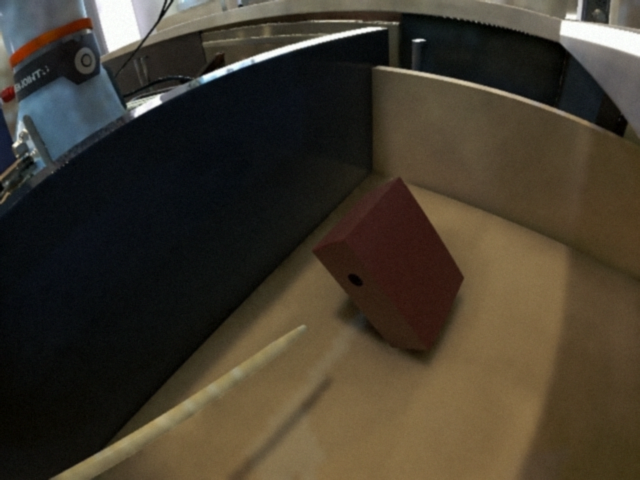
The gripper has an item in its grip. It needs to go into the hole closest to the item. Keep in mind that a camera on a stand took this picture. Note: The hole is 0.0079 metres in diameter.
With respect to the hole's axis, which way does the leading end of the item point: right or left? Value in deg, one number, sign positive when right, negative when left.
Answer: 11
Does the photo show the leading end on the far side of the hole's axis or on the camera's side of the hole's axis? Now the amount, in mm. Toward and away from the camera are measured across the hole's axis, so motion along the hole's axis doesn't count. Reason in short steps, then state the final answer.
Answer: Leading end at (305, 326), hole at (355, 280)
Gap along the axis ≈ 32.4 mm
Pushed straight in, it lands at (349, 273)
Its miss has a component of 1.7 px towards the camera
Scale that way ≈ 1.12 px/mm
Offset = 1.7 / 1.12 = 1.5 mm
=> 1.5 mm to the camera's side
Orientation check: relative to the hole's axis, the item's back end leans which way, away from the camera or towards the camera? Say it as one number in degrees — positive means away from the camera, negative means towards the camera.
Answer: -12
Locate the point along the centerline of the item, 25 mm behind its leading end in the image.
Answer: (257, 361)
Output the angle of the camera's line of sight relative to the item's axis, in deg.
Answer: 61
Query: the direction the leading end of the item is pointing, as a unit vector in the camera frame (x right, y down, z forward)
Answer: [0.67, -0.37, 0.64]
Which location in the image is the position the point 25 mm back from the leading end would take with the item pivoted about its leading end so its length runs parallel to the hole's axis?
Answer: (265, 373)
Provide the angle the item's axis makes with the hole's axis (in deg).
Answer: 16
